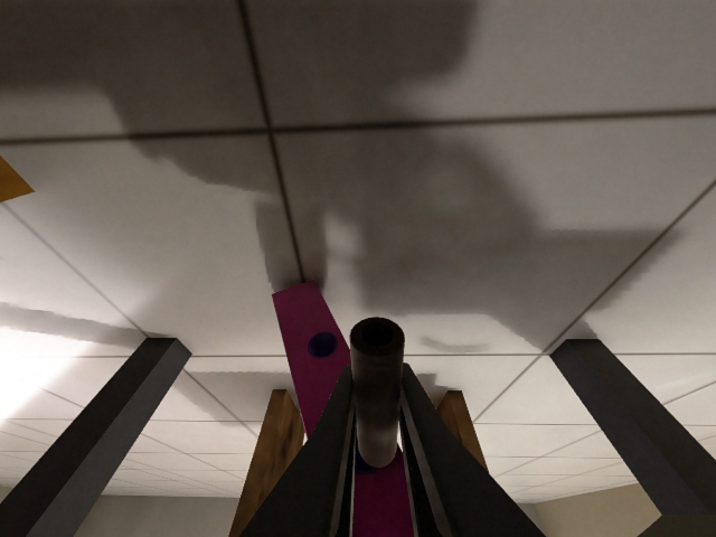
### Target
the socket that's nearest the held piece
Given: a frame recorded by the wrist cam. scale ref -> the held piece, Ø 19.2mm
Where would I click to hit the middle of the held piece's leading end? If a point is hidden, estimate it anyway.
(377, 444)
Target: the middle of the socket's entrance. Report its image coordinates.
(364, 445)
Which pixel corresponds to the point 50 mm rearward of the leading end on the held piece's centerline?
(376, 380)
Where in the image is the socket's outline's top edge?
(363, 423)
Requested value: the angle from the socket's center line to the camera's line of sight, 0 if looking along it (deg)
12°
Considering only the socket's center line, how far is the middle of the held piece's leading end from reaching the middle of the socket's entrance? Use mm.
Hard to tell from nearly end-on: probably 2 to 18 mm. A side view would settle it.
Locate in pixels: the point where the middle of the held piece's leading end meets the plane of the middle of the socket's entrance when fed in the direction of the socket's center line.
(377, 448)
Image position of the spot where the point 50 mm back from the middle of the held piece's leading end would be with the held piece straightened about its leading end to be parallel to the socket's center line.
(378, 407)
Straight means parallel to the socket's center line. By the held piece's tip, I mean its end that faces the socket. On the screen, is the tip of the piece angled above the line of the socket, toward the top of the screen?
No
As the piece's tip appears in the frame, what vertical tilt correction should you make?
Tip tilted up
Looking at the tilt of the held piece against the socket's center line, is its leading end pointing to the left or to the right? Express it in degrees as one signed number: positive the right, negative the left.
0
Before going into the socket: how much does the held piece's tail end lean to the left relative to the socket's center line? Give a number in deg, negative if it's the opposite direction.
0
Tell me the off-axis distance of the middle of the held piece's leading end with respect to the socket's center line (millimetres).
7.0 mm
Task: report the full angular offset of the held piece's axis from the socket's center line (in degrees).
12°
